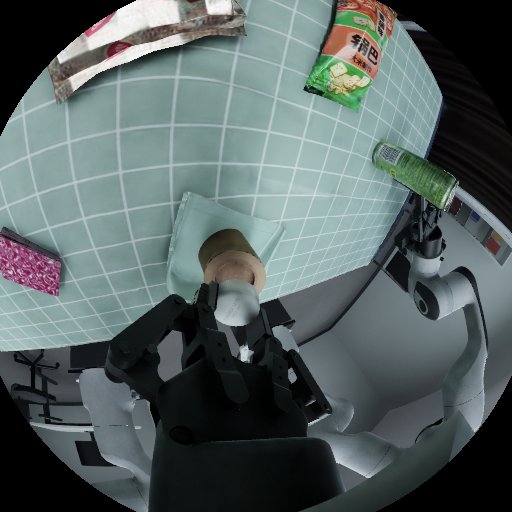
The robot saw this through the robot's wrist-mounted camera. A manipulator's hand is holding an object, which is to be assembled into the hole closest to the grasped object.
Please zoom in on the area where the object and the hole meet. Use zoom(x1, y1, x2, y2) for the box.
zoom(180, 230, 300, 350)
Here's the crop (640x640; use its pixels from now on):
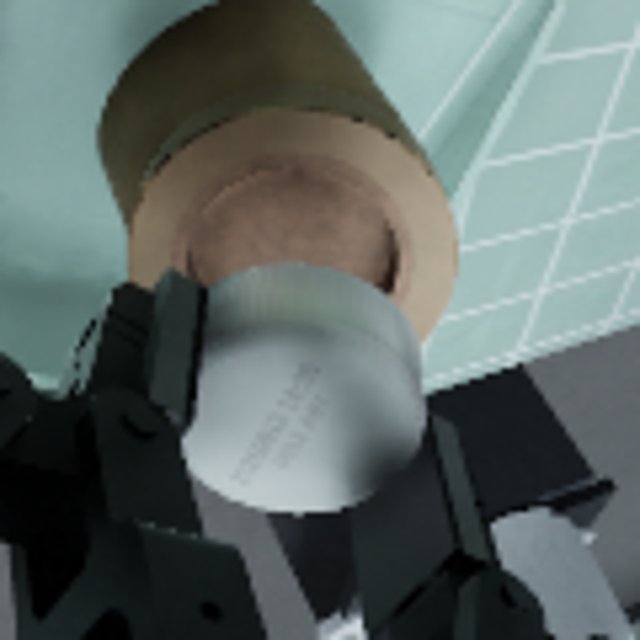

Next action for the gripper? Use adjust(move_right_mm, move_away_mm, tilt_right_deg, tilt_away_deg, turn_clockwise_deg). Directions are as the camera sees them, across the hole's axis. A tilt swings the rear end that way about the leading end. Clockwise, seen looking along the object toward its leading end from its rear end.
adjust(0.1, 3.0, 5, -6, 0)

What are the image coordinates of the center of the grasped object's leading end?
(296, 364)

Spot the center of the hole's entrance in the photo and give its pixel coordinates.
(292, 265)

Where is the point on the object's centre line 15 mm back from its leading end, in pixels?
(291, 426)

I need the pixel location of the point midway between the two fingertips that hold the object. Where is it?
(281, 405)

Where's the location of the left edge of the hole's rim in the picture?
(186, 269)

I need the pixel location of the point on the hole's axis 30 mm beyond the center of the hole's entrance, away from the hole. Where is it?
(296, 346)

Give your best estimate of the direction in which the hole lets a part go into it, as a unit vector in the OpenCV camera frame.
[-0.12, -0.36, 0.92]

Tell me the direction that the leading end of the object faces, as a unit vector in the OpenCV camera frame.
[-0.03, -0.46, 0.89]

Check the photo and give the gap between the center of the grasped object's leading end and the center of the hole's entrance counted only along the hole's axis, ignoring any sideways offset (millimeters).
40 mm

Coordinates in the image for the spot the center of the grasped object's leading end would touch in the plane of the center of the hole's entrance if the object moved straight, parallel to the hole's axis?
(291, 252)

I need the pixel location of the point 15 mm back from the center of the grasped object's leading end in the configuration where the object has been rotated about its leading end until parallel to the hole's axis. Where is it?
(299, 418)

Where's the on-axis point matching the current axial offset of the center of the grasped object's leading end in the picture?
(298, 379)
